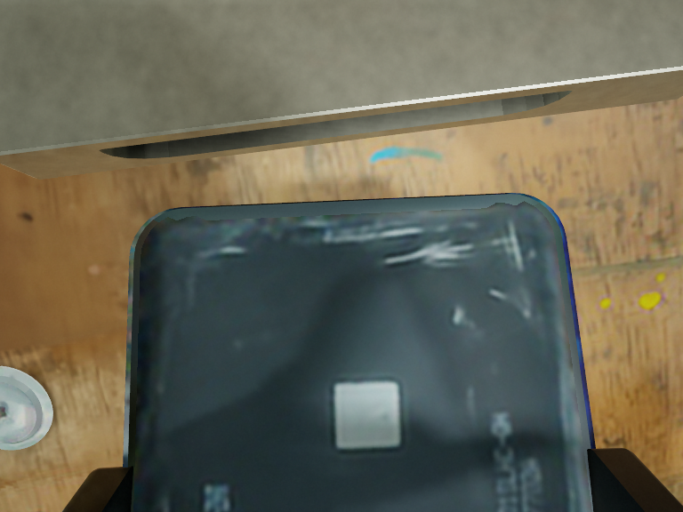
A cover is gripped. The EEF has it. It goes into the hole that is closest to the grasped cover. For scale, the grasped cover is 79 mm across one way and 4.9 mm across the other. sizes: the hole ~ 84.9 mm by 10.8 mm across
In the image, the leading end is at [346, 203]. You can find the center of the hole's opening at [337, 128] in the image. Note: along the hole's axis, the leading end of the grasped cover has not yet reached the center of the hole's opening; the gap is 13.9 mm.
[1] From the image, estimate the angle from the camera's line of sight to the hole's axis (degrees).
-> 74 degrees
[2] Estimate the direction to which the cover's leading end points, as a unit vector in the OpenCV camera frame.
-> [-0.05, -0.97, 0.23]
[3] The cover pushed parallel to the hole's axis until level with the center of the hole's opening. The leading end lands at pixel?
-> [337, 130]
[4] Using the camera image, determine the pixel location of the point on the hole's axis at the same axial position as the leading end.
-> [346, 202]
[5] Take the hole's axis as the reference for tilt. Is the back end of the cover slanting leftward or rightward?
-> It slants leftward.
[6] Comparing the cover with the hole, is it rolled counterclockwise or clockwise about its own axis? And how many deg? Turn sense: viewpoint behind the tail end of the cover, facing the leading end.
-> clockwise, 1 degree
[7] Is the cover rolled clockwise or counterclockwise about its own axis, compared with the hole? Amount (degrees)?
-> clockwise, 1 degree
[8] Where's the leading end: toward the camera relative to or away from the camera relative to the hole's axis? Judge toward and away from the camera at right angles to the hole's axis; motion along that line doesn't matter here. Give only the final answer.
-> away
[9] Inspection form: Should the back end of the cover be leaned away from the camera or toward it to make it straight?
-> The back end should be leaned 9° away from the camera.
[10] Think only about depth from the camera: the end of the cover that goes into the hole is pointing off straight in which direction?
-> Away from the camera
